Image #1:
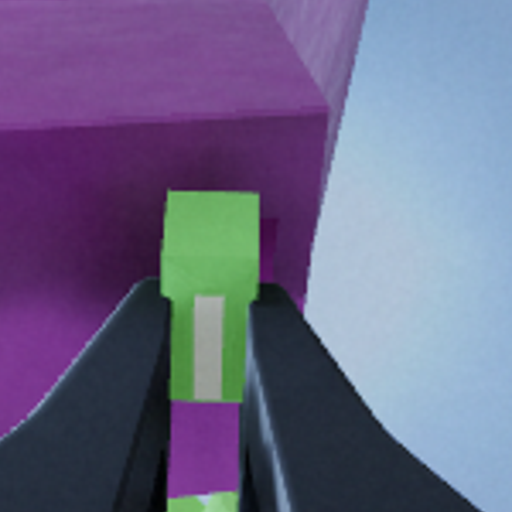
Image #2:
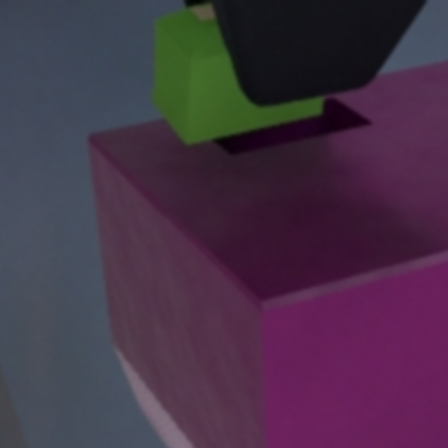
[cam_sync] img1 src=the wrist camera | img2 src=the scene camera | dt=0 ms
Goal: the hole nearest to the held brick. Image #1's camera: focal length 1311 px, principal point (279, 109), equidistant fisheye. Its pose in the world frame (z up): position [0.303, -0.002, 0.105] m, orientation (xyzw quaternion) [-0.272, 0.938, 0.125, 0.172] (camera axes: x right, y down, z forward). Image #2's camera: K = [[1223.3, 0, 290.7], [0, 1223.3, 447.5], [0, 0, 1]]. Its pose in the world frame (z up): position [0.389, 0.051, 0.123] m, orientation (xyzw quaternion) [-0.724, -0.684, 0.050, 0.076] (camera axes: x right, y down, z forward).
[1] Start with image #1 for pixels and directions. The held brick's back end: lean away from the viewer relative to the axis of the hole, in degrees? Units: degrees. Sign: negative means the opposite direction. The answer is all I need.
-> -4
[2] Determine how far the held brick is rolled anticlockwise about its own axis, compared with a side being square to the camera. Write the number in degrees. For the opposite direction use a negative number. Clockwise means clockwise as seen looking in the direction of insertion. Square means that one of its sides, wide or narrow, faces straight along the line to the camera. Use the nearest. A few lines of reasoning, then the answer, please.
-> Across its leading end, its midline runs from (168, 264) to (255, 266)
Square to the camera, that would run from (168, 263) to (255, 267)
So it's rolled about 1° anticlockwise
So: 1
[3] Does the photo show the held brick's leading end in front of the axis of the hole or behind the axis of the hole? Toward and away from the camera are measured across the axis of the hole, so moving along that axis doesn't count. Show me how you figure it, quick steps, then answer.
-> Image #1: leading end at (211, 265), hole at (223, 296)
Image #2: leading end at (237, 108), hole at (284, 124)
Let g be the gap along the axis, d the offset away from image #1's camera, and s the offset to the right in image #1
s ≈ 0.0 mm
In image #1 it looks -3.0 mm out along the axis: 0.64 g + 0.77 d = -3.0
In image #2 it looks 1.8 mm out along the axis: 0.93 g + 0.27 d + 0.25 s = 1.8
Solving: g = 4.0 mm, d = -7.3 mm
So: In front
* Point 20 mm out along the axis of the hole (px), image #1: (276, 435)
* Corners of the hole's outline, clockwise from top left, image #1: (179, 224), (278, 217), (263, 360), (171, 369)
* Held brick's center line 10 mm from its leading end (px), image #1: (208, 335)
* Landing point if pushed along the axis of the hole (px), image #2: (239, 144)
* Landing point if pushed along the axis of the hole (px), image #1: (202, 240)
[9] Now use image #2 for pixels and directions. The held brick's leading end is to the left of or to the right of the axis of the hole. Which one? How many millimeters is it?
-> 5.0 mm left
